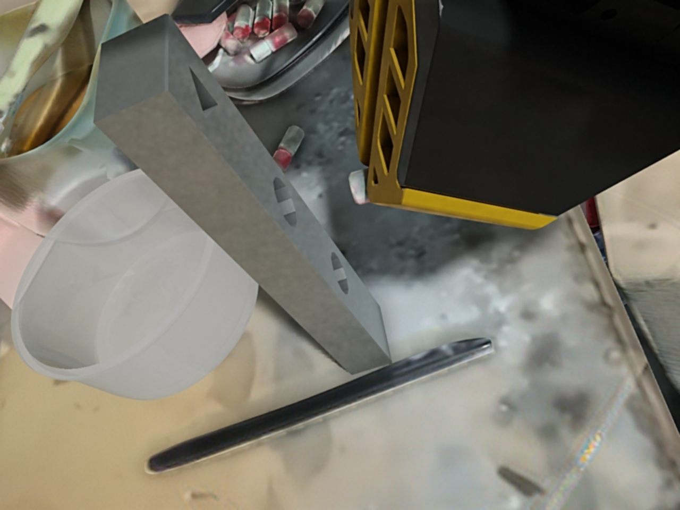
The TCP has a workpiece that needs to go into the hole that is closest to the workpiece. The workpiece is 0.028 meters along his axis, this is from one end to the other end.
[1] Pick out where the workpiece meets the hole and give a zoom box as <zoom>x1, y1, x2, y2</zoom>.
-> <zoom>220, 110, 390, 280</zoom>
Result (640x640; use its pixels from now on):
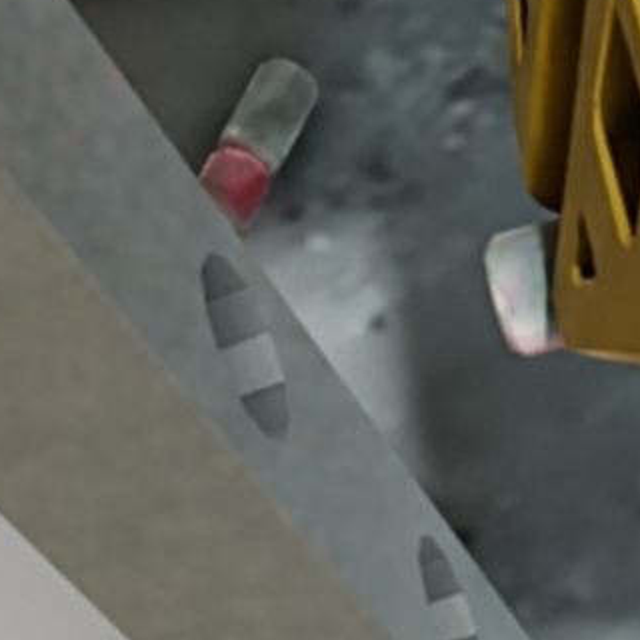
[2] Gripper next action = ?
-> Swing the workpiece's tail end 5.0° toward the top of the picture and 5.5° nearer to the camera, pivoting on its leading end. Move the workpiece 3.0 mm toward the top of the picture and 5.6 mm further from the camera. Then push it straight in.
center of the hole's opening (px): [246, 347]
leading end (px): [497, 300]
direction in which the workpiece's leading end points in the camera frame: [-0.96, 0.25, 0.11]
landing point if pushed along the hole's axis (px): [241, 395]
